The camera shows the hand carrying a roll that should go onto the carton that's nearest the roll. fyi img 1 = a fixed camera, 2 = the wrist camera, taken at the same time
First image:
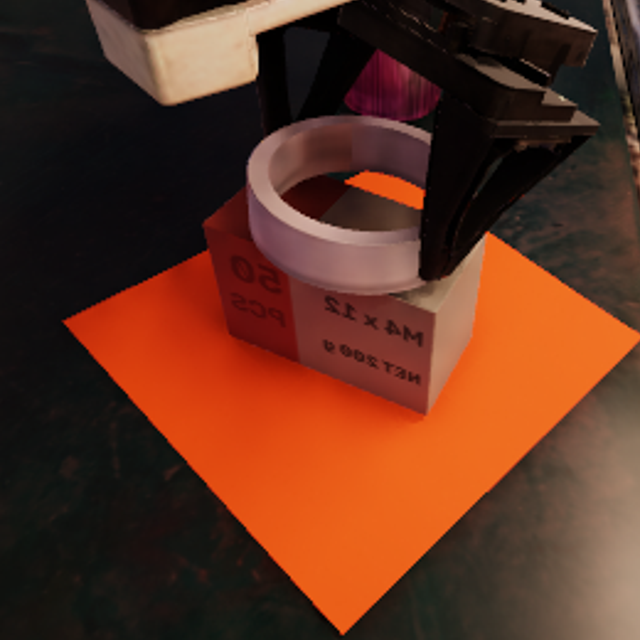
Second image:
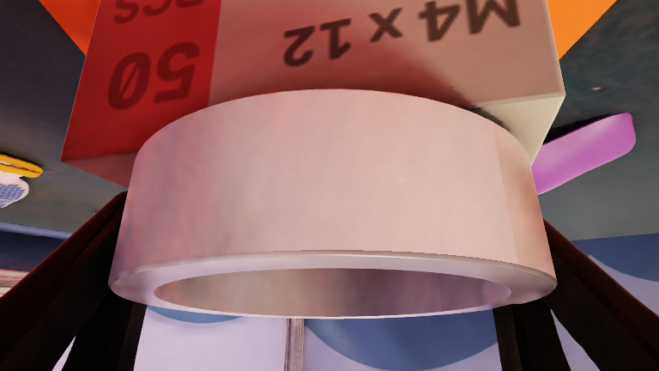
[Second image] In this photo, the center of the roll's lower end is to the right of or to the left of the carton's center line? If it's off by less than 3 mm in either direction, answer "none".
right
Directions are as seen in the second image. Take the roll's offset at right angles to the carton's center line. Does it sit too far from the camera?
No.
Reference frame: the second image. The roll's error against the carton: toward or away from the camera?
Toward
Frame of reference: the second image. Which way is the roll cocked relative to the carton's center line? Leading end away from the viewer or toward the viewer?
away
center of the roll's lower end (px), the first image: (362, 221)
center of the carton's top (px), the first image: (349, 227)
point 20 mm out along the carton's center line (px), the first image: (347, 189)
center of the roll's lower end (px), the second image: (331, 199)
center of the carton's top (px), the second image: (309, 179)
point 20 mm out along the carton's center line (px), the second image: (306, 259)
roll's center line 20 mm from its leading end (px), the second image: (331, 283)
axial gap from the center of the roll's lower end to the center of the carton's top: 6 mm
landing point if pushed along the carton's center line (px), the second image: (332, 176)
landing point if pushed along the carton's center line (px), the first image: (362, 231)
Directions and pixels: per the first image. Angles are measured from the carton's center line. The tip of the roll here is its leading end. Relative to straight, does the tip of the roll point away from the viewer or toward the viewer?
toward
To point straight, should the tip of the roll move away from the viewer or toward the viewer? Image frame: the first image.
away
